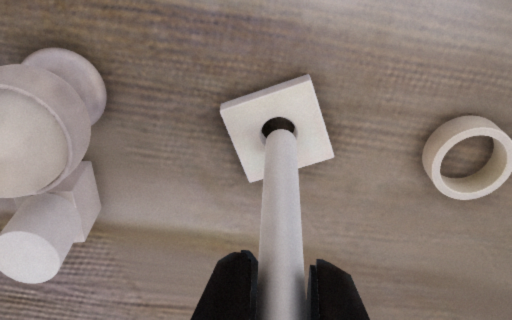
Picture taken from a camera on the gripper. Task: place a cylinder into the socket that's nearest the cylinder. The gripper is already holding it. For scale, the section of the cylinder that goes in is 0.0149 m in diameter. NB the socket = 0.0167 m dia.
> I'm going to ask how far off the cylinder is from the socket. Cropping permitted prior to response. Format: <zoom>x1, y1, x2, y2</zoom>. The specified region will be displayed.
<zoom>220, 80, 360, 220</zoom>
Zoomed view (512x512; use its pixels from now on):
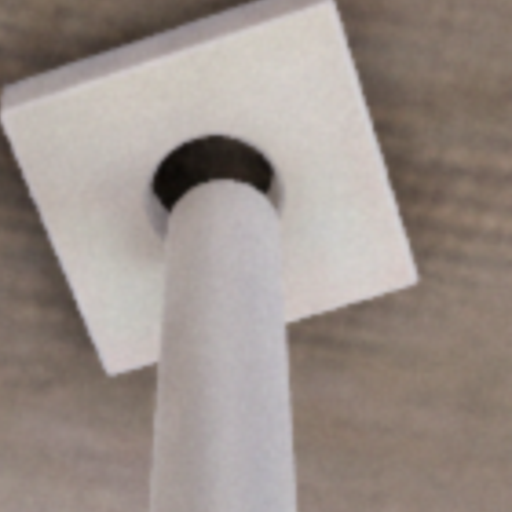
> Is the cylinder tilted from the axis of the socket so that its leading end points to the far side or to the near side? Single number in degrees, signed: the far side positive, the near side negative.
0
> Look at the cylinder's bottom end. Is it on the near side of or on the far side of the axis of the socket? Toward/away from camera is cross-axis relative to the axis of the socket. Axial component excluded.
Far side
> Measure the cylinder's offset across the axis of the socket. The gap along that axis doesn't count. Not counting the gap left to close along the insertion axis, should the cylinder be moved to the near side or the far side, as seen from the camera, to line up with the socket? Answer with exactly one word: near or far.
near
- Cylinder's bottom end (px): (223, 229)
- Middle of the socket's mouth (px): (214, 197)
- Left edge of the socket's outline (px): (149, 204)
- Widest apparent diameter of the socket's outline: 130 px
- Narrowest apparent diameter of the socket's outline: 117 px
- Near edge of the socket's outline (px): (207, 137)
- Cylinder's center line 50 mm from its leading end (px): (229, 444)
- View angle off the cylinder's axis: 27 deg
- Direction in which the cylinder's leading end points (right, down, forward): [0.03, -0.49, 0.87]
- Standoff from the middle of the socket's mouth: 3 mm
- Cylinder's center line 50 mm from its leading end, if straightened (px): (248, 439)
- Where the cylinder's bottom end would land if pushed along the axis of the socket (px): (221, 218)
